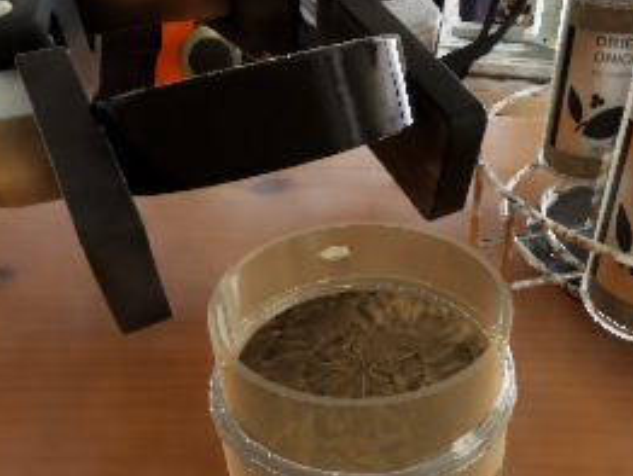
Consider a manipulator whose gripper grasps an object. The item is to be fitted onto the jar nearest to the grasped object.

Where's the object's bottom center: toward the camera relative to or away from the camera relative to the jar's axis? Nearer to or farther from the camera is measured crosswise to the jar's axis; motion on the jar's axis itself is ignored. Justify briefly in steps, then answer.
Bottom at [272, 151], jar at [361, 295]
Gap along the axis ≈ 11.2 mm
Pushed straight on, it lands at [279, 216]
Its miss has a component of 84.7 px away from the camera
Scale that way ≈ 3.6 px/mm
Offset = 84.7 / 3.6 = 23.5 mm
Answer: away
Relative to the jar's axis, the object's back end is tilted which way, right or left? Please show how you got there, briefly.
Bottom at [272, 151]
10 mm back along its center line: [252, 84]
If it were straight, that would be at [264, 85]
The difference has a component of 12.9 px left
At about 7.03 px/mm, that's 12.9 / 7.03 = 1.8 mm
Its back end leans asin(1.8 / 10) = 10° that way, so its bottom points right
Answer: left
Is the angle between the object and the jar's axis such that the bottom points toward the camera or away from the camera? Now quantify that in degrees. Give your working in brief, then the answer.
If it were straight, the object would be seen about 67° from end-on
It's seen about 84° from end-on
Its back end leans 84 - 67 = 17° away from the camera, so its bottom points toward the camera
Answer: 17° toward
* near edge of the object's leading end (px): [253, 177]
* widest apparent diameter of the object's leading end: 305 px
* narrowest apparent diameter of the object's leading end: 35 px
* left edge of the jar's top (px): [206, 308]
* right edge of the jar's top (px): [507, 283]
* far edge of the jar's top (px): [349, 221]
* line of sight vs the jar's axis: 54°
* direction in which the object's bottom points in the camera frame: [0.21, 0.91, 0.35]
